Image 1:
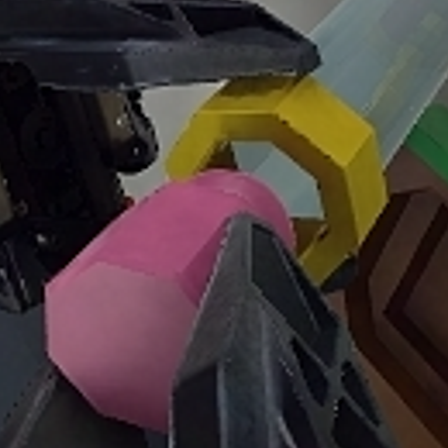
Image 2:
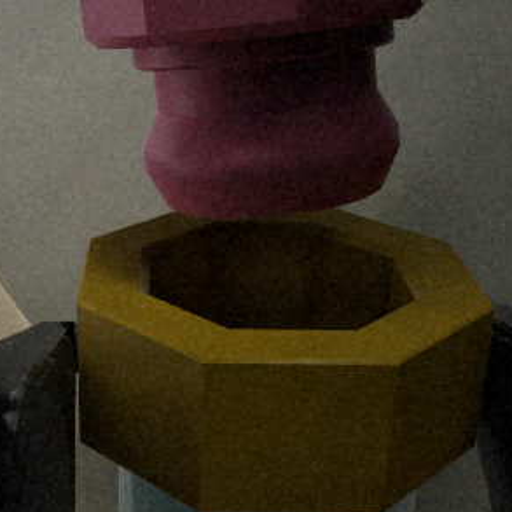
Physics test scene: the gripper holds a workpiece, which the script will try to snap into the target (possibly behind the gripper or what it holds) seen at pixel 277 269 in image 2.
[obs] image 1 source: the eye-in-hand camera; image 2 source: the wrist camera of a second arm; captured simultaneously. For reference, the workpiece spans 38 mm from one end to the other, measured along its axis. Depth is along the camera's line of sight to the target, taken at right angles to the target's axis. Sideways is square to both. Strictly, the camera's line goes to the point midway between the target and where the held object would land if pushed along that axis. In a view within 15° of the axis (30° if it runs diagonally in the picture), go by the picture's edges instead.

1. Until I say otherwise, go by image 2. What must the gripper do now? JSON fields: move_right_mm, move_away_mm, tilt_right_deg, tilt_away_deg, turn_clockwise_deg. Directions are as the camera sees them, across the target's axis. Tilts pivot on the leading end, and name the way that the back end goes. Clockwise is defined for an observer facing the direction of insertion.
{"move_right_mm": 0.7, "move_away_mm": 0.2, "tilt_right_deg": 8, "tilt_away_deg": -8, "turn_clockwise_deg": 0}

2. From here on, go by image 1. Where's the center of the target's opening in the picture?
(259,203)

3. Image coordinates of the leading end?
(238,222)

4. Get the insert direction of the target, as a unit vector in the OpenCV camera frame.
[0.40, -0.56, 0.72]

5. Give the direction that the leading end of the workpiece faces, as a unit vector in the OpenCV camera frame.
[0.29, -0.46, 0.84]

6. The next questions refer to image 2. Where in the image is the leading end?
(273,195)

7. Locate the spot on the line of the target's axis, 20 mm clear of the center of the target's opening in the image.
(291,45)

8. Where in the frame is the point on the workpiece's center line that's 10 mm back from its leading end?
(264,79)

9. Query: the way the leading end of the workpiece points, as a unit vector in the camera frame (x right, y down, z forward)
[0.11, 0.96, 0.25]

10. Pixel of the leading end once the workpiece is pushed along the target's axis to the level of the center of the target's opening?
(269,270)

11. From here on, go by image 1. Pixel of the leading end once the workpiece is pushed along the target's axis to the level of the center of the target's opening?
(257,199)
